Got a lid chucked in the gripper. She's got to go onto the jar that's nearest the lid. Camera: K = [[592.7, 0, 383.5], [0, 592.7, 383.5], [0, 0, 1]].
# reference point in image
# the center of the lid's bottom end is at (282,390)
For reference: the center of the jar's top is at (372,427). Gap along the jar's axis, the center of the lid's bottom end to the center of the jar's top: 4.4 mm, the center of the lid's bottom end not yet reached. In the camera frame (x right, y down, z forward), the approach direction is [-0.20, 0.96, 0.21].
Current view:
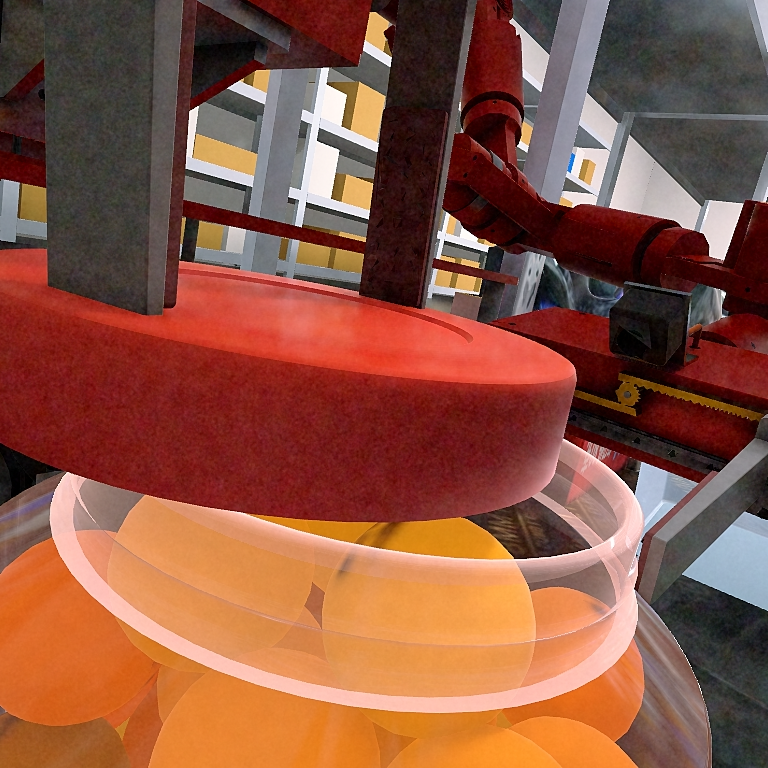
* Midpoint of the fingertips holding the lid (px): (297,301)
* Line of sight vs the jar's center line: 74°
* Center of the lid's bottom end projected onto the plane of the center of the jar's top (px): (279,408)
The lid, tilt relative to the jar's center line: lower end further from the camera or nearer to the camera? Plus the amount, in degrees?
Further, 1°
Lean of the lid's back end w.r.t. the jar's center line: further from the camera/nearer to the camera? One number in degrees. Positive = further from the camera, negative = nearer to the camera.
-1
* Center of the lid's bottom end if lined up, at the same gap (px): (376,409)
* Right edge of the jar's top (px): (619,473)
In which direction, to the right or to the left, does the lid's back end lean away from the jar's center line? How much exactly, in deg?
Left, 1°
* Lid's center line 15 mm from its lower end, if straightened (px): (293,327)
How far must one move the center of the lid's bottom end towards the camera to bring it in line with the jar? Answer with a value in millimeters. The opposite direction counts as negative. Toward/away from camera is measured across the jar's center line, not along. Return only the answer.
1.3
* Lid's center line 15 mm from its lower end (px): (292,327)
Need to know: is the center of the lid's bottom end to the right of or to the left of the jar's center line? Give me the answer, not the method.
Left
